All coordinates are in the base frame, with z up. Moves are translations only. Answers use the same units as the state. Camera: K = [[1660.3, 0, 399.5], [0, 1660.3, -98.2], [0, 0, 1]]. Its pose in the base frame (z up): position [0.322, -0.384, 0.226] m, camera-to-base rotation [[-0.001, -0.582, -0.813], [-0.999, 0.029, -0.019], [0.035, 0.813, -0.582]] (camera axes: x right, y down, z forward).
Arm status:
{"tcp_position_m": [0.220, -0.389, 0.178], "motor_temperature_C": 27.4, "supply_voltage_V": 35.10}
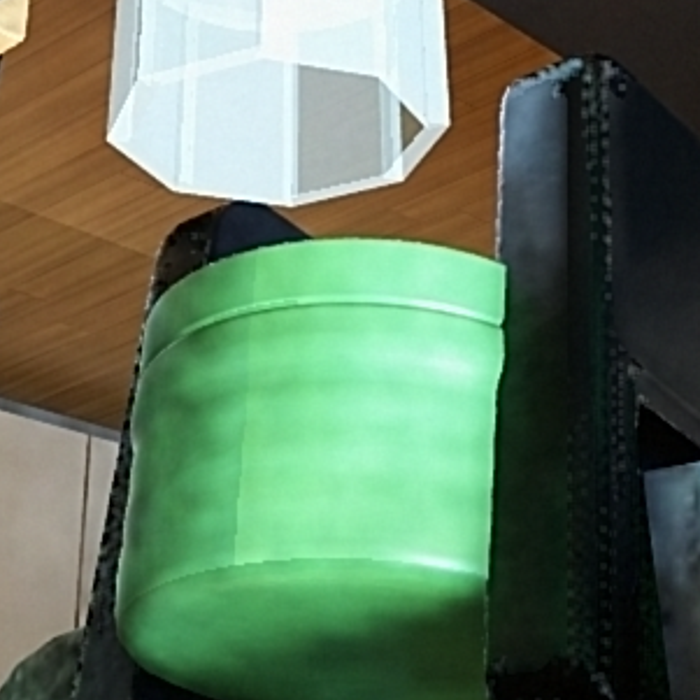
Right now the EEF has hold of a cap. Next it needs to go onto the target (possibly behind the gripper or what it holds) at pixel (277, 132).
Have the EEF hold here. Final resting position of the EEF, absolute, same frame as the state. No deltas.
[0.220, -0.389, 0.178]
